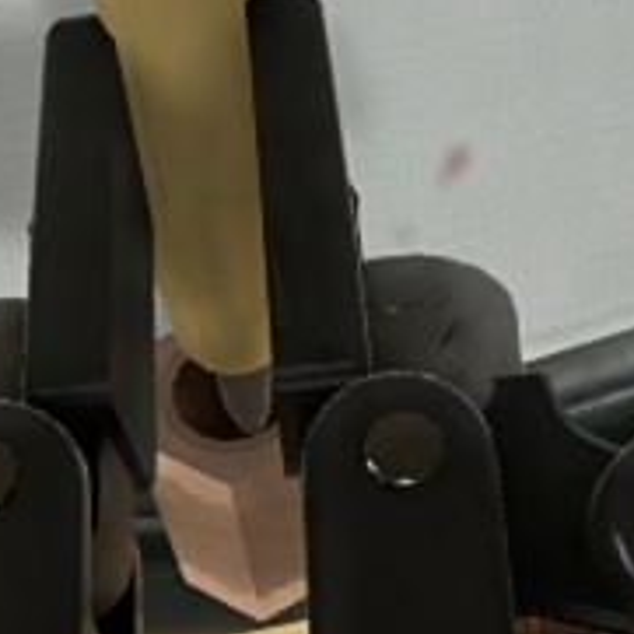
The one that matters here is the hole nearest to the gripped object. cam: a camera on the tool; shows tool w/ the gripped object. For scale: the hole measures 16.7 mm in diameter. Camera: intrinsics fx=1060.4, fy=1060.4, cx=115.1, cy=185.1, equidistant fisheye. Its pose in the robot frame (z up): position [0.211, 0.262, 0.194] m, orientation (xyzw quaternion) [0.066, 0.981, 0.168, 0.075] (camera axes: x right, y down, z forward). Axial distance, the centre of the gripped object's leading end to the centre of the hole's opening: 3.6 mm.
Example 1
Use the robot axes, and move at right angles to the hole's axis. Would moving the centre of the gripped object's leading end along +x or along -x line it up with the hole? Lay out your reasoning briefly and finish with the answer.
Move right ≈ -1.7 mm, along [-0.99, -0.06, -0.12]
Move farther from the camera ≈ 8.2 mm, along [0.14, -0.45, -0.88]
x: -1.7 × -0.99 + 8.2 × 0.14 = 2.8 mm
Answer: +x
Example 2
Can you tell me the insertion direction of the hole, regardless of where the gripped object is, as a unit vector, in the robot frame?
[0.00, 0.89, -0.46]
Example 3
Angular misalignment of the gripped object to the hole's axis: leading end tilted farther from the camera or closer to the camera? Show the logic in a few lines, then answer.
Leading end at (251, 422)
50 mm back along its center line: (198, 123)
If it were straight, that would be at (199, 151)
The difference has a component of 29.2 px farther from the camera
At about 7.35 px/mm, that's 29.2 / 7.35 = 4.0 mm
Its rear end leans asin(4.0 / 50) = 5° that way, so its leading end points closer to the camera
Answer: Closer
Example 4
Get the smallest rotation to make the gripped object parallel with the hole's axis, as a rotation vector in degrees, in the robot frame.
[-5, 0, 0]
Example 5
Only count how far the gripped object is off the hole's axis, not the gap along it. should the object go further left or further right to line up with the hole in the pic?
further left
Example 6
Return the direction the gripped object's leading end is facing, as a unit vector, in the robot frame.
[0.00, 0.92, -0.39]
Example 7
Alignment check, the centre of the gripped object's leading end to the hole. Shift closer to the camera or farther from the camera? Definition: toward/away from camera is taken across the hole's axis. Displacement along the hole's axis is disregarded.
Farther
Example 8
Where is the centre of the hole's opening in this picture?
(232, 387)
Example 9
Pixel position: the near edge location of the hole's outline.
(242, 440)
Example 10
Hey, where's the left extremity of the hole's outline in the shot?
(171, 399)
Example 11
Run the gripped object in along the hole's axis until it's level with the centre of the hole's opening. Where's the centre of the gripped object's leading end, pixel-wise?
(254, 436)
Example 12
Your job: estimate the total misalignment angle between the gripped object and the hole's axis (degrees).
5
